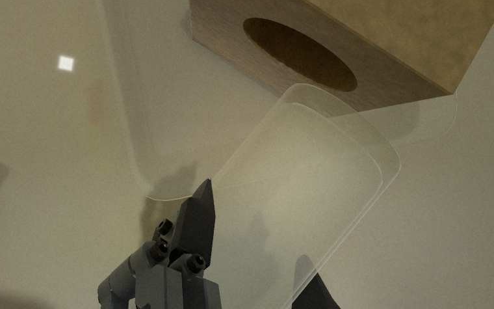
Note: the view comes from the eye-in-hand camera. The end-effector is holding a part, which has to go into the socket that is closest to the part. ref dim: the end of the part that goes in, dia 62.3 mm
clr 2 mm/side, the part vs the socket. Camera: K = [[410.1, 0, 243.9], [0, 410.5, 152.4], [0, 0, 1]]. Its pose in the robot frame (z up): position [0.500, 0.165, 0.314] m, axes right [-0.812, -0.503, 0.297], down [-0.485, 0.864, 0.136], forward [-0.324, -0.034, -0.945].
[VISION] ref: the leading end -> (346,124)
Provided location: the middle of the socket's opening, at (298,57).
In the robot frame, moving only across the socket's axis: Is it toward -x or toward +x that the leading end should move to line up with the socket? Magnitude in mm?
25.7 mm +x
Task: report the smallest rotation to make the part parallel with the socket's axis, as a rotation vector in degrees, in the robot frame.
[3, 0, 9]
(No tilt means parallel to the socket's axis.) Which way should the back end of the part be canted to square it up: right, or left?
It should be canted right.
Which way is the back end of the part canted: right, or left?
It's canted left.
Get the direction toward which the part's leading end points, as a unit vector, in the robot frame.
[-0.16, -0.99, 0.06]
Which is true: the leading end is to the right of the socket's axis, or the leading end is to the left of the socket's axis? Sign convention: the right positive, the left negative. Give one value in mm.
36.3
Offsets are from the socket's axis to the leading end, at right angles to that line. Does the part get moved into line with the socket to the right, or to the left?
left
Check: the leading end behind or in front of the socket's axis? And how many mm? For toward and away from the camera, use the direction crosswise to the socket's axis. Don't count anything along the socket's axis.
18.6 mm in front
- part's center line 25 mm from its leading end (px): (312,166)
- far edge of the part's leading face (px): (335,132)
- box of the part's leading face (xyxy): [296, 80, 402, 165]
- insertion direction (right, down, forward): [0.50, -0.86, 0.03]
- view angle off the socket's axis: 73°
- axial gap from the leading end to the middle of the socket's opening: 22.1 mm
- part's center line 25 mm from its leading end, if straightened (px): (319,171)
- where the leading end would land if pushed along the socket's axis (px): (370,83)
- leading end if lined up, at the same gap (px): (277,94)
